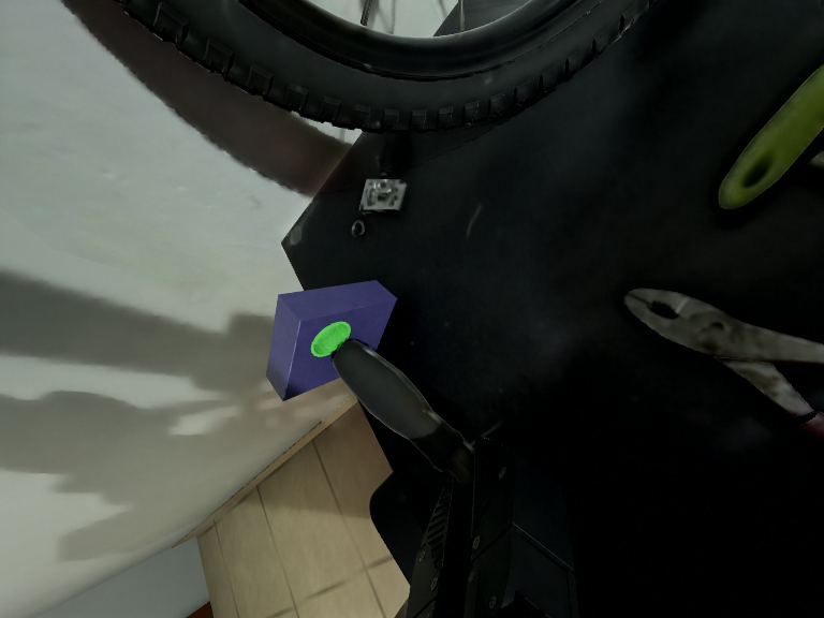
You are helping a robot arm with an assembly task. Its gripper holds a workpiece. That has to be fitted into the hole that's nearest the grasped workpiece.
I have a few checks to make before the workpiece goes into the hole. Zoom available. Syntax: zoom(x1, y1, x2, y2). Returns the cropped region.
zoom(280, 280, 480, 480)
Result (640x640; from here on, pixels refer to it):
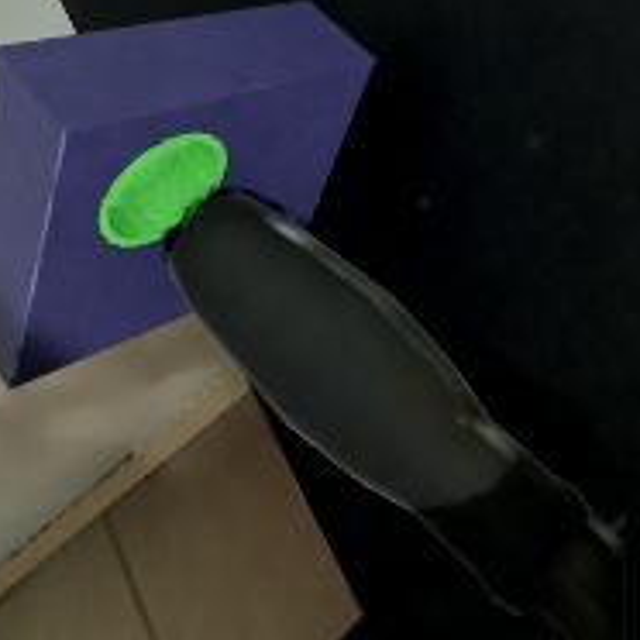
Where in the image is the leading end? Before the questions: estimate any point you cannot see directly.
x=201, y=225
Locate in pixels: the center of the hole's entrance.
x=165, y=190
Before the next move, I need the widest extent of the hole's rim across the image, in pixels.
130 px
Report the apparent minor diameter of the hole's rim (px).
70 px
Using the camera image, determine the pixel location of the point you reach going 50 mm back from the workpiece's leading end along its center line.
x=345, y=370
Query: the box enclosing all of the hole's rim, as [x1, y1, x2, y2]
[108, 140, 218, 239]
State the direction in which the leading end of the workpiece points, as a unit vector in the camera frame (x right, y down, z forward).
[-0.71, -0.55, 0.44]
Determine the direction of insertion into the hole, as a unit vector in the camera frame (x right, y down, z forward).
[-0.67, -0.59, 0.45]
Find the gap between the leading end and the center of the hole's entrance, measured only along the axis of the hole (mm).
7 mm
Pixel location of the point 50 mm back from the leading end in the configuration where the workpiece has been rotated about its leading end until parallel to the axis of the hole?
x=337, y=379
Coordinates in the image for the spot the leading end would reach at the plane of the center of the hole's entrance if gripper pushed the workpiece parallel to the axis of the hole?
x=185, y=206
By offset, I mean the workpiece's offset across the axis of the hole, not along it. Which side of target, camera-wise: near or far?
Far.
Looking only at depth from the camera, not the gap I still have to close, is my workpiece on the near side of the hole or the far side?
It's on the far side.
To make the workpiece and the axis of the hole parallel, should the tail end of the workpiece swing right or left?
left
